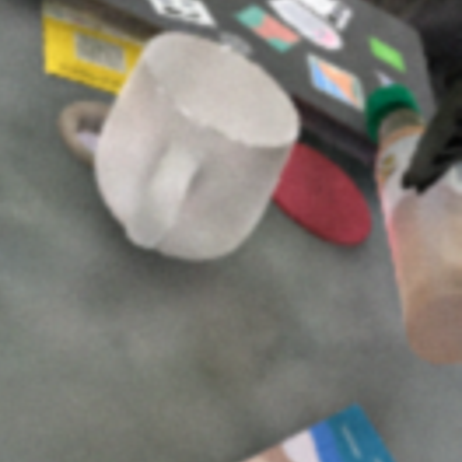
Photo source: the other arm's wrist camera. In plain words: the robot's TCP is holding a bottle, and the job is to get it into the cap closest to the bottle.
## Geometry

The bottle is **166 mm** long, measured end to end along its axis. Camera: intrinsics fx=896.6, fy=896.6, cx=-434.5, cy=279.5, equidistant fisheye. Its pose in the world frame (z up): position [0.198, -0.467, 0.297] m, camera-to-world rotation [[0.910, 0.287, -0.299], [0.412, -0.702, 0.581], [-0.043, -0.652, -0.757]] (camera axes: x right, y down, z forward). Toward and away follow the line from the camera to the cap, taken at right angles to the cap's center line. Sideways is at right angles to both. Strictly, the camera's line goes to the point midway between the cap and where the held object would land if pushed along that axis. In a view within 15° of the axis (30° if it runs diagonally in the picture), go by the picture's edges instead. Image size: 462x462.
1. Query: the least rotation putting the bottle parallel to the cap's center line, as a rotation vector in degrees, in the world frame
[6, -1, 5]

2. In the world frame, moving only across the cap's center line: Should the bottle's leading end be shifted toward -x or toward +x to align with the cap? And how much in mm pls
Unclear from this view: somewhere between 5.0 mm -x and 7.0 mm +x. A closer look or another angle would help.

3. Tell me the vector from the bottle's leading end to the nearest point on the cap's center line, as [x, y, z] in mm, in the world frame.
[1.6, 1.0, -7.8]

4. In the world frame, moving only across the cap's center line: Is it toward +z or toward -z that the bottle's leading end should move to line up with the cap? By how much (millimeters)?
Unclear from this view: somewhere between 11.0 mm -z and 1.0 mm +z. A closer look or another angle would help.

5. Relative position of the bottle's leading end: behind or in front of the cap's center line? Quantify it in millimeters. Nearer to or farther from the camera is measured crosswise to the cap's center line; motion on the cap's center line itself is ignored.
Unclear from this view: probably between 10.0 mm in front and 3.0 mm behind. I'd look again from closer, or from another side.

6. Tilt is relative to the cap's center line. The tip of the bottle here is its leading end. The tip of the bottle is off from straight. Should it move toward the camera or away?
toward

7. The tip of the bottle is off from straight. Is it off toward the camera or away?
away
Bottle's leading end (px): (403, 132)
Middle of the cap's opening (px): (394, 125)
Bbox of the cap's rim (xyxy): [371, 104, 417, 144]
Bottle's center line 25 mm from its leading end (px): (411, 156)
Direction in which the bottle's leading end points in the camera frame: [0.48, -0.69, 0.54]

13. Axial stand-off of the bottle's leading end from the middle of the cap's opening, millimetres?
Hard to tell at this size: about 0 to 30 mm. A closer look would settle it.
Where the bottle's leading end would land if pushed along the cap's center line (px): (399, 115)
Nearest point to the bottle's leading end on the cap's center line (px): (399, 141)
